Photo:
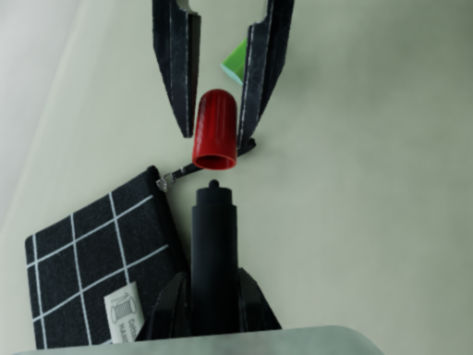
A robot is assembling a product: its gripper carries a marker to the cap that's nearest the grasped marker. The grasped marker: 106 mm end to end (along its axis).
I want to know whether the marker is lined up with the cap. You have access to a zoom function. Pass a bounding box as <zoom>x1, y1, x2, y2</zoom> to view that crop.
<zoom>100, 110, 310, 320</zoom>
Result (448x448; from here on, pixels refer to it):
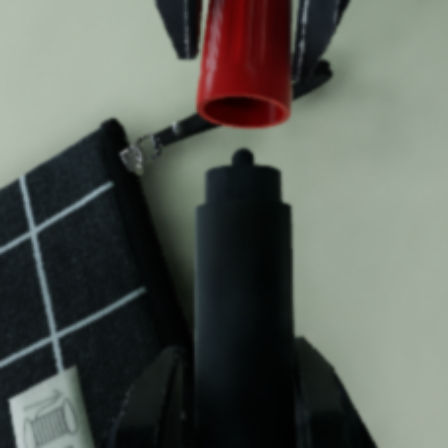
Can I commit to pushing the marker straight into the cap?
Not yet. Swing the marker's rear end 4 deg to the left and 3 deg toward the viewer, pivoting on its leading end. Then slide it straight in.
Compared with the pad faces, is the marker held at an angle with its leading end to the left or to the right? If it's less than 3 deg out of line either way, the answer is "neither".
neither
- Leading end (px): [242, 148]
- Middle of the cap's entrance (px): [243, 112]
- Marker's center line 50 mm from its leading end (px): [246, 414]
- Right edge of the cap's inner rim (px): [284, 115]
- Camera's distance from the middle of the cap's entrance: 14.0 cm
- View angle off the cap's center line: 69 deg
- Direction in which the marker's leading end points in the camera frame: [-0.03, -0.96, 0.27]
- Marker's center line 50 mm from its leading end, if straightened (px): [225, 416]
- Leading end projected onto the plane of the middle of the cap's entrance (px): [245, 112]
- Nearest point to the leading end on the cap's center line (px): [241, 148]
